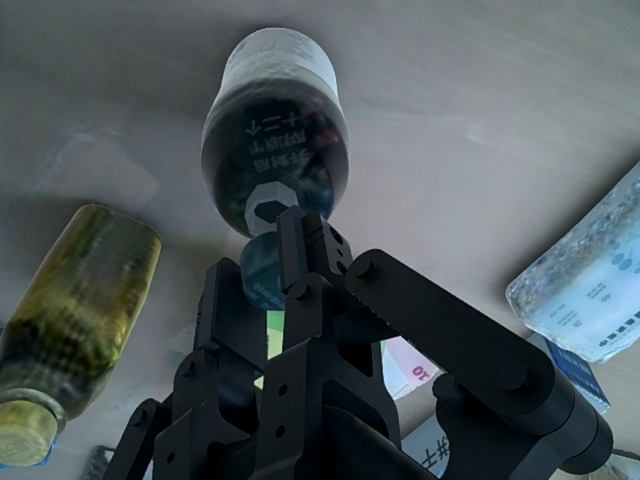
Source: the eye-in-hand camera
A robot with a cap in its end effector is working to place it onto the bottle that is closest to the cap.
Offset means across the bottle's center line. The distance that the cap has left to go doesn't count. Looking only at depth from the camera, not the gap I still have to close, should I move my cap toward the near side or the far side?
Toward the near side.

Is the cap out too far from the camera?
Yes

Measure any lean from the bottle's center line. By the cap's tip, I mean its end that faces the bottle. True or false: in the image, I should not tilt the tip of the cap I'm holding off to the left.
True

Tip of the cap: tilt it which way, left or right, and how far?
8° to the right

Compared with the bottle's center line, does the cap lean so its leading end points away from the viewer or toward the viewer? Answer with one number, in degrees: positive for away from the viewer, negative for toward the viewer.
-8

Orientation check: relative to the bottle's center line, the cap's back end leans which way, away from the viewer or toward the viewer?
Away

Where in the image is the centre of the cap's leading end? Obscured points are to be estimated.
(276, 256)

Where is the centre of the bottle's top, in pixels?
(272, 220)

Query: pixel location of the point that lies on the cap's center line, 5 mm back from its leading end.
(278, 266)

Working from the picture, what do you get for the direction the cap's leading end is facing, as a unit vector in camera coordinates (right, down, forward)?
[-0.17, -0.65, 0.74]

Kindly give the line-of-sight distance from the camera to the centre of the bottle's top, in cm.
20.2 cm

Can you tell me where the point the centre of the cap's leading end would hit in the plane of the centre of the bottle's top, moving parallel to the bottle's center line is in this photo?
(277, 227)

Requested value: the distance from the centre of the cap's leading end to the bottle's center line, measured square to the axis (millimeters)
4 mm
